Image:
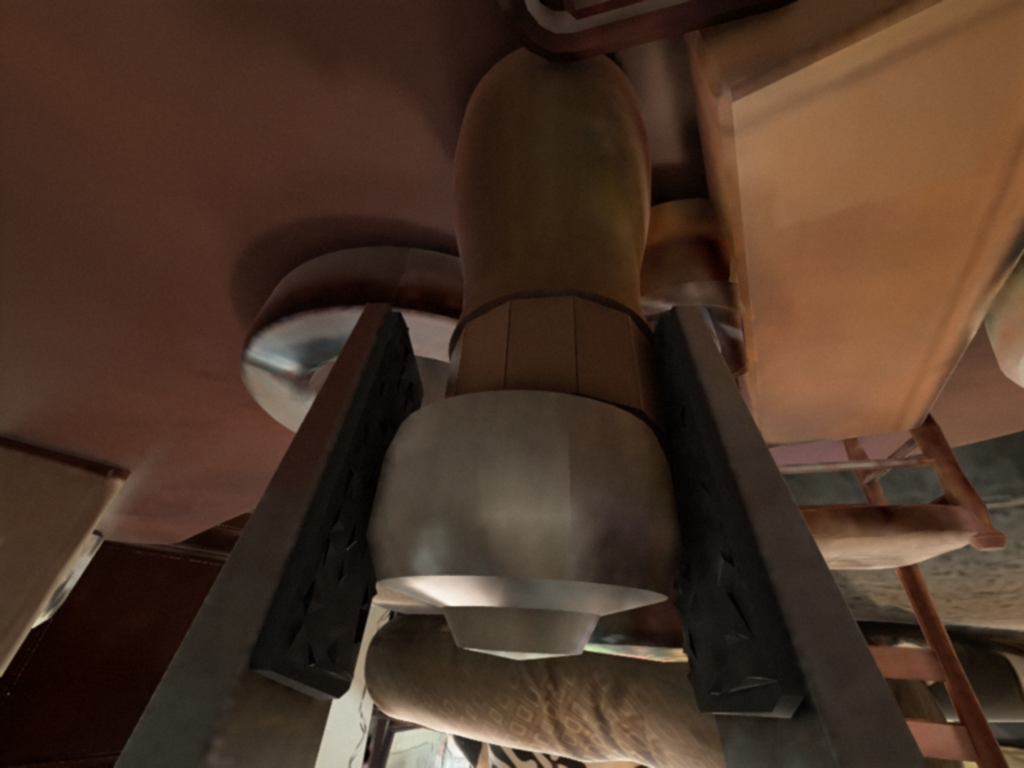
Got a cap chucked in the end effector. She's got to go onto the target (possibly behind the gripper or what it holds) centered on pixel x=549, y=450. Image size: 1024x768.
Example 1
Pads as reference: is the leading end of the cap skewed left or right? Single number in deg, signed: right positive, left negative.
0
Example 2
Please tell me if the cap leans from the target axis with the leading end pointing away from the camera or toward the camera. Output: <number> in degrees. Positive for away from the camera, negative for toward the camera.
-1
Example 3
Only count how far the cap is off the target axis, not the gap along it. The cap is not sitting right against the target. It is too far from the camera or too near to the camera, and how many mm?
Too near to the camera, by 1.8 mm.
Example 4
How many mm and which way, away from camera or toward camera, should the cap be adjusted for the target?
1.8 mm away from the camera.
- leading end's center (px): x=525, y=455
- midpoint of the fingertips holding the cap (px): x=528, y=356
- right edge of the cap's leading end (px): x=656, y=458
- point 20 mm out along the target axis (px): x=549, y=584
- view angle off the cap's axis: 68°
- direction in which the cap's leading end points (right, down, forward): [0.05, -0.85, 0.53]
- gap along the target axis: 1.7 mm
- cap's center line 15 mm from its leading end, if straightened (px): x=521, y=555
